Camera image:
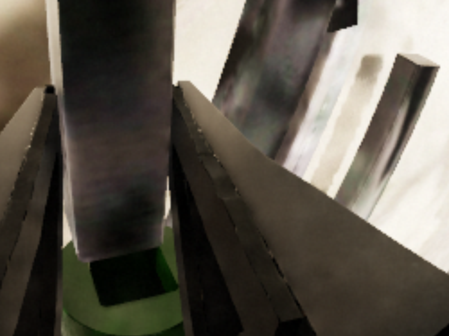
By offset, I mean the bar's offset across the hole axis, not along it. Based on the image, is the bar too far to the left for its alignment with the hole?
Yes

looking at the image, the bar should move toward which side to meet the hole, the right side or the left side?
the right side

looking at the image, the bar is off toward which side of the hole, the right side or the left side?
the left side

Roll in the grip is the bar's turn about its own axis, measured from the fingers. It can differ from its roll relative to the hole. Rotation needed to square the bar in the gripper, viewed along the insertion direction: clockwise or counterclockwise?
Clockwise

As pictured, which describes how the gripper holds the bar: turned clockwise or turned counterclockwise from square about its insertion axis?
It's held turned counterclockwise from square.

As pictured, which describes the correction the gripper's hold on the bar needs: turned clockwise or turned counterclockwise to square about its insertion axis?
It needs to be turned clockwise.
